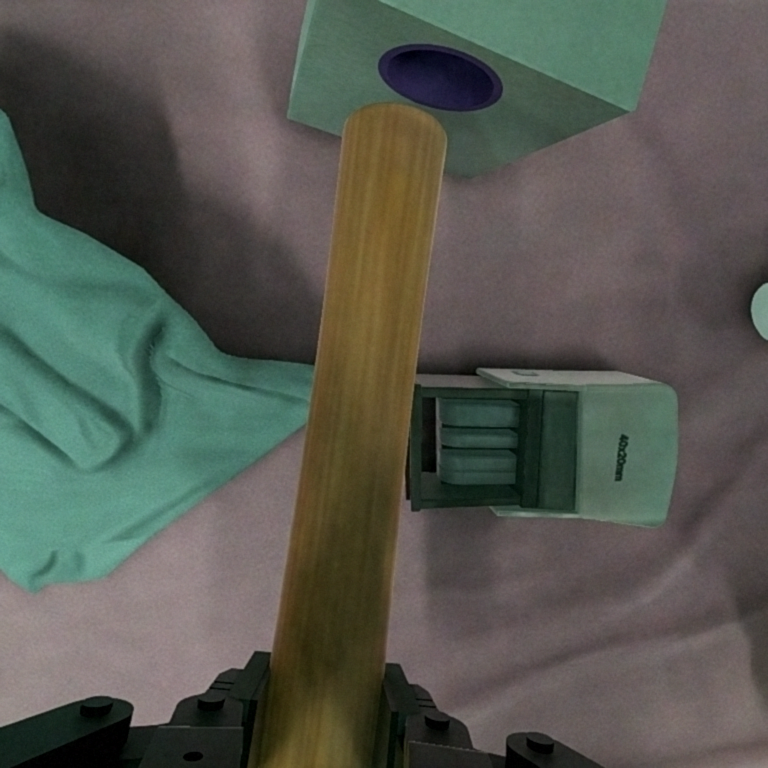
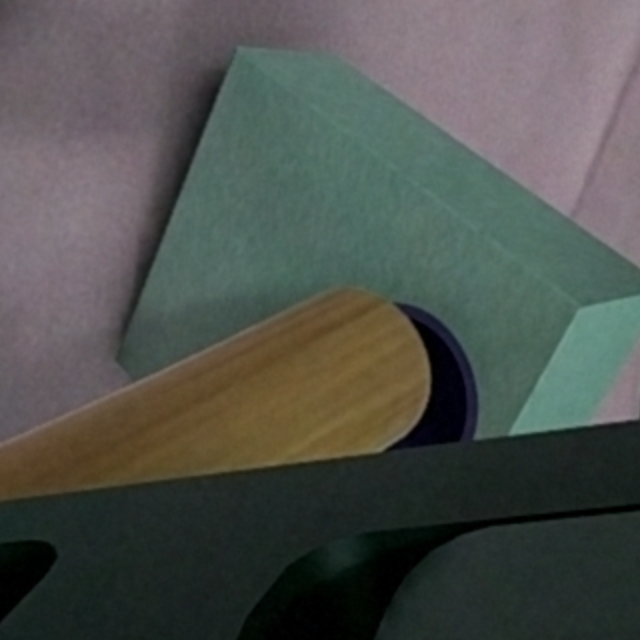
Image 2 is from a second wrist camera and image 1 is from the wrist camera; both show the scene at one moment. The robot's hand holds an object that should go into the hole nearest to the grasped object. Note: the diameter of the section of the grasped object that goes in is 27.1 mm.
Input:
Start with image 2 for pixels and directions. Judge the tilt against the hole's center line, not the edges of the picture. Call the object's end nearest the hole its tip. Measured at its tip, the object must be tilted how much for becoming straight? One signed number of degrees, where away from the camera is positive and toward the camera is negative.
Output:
-7°
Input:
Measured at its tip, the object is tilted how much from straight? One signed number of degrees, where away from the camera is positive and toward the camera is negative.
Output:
+7°
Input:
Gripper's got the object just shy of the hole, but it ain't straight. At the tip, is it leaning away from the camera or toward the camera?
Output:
Away
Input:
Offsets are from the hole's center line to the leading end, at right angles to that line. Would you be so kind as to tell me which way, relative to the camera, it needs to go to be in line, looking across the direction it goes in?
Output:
Away from the camera
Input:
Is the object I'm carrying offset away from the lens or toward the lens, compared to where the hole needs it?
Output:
It's offset toward the lens.
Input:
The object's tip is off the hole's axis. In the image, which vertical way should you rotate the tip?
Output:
Down
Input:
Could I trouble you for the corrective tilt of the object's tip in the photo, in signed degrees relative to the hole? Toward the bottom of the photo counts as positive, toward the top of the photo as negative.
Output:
+10°
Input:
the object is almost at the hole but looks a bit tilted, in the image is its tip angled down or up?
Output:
its tip is angled up.
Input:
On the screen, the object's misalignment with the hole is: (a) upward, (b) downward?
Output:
(a) upward
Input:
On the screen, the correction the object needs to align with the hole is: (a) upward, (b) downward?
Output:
(b) downward
